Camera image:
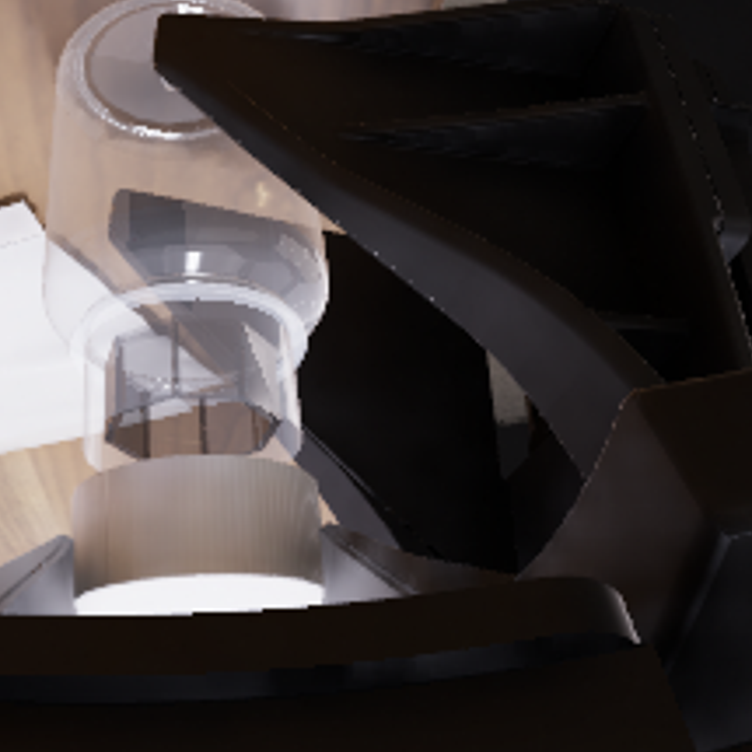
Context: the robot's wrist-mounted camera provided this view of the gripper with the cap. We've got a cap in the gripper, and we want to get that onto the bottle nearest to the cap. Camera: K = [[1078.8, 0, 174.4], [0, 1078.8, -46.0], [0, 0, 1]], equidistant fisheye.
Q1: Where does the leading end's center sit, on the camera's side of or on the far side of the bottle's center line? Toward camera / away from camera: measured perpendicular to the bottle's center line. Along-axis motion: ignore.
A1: Far side

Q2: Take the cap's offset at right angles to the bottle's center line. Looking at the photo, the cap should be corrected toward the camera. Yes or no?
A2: Yes

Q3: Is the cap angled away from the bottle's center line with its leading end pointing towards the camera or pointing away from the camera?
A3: Towards

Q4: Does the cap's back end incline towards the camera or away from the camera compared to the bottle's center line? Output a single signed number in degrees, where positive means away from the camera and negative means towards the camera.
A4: +3

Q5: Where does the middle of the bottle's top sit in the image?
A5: (191, 433)

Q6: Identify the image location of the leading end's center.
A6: (195, 497)

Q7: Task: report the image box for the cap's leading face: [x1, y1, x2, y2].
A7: [71, 453, 317, 533]

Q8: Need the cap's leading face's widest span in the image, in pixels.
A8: 246 px

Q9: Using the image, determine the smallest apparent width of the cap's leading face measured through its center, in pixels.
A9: 79 px

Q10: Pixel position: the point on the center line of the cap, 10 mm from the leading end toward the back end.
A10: (197, 559)

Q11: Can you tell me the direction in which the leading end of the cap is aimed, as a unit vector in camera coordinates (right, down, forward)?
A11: [-0.03, -0.66, 0.75]

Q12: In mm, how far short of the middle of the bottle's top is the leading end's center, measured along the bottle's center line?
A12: 6.4 mm
